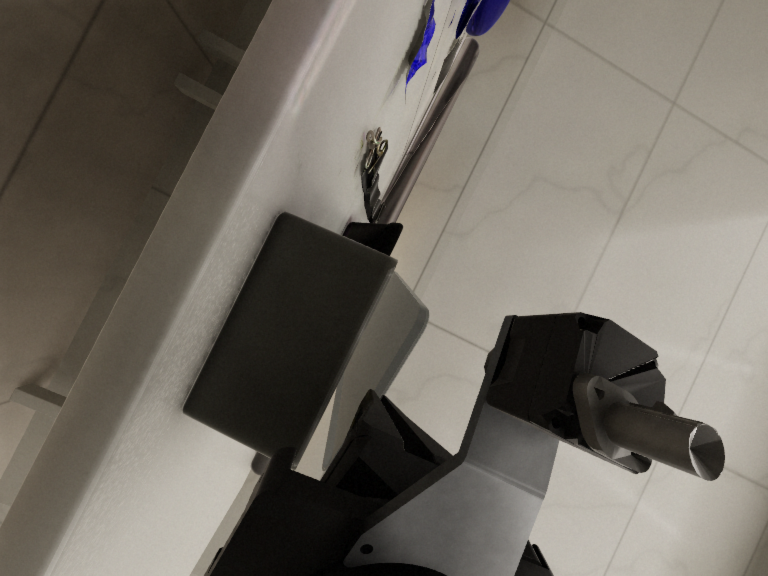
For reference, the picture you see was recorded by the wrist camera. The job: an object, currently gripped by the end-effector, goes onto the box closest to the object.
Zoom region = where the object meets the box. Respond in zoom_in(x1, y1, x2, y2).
zoom_in(100, 160, 460, 520)
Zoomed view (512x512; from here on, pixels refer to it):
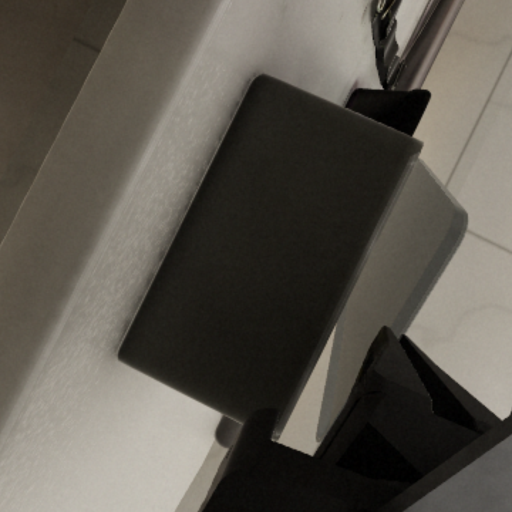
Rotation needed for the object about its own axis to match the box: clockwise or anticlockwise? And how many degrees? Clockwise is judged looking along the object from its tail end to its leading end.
Clockwise, 8.5°
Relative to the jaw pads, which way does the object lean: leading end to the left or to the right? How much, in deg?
Can't tell exactly from this view: probably between 110.0° left and 80.0° left. I'd look again from closer, or from another side.
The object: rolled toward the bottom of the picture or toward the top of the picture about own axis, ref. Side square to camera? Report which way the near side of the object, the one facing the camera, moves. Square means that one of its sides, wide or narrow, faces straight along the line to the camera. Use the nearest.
Down
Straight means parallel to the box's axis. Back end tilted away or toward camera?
away
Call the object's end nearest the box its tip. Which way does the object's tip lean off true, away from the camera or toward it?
Toward
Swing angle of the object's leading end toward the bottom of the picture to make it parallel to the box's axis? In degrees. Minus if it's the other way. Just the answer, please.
1.2
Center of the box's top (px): [360, 245]
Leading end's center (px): [379, 255]
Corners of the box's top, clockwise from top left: [398, 156], [428, 138], [269, 458], [331, 290]
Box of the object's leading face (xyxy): [311, 153, 460, 456]
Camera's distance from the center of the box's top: 24.8 cm
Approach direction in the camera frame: [-0.89, -0.44, -0.08]
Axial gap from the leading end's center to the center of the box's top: 18 mm
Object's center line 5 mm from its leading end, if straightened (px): [385, 258]
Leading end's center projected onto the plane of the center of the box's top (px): [357, 245]
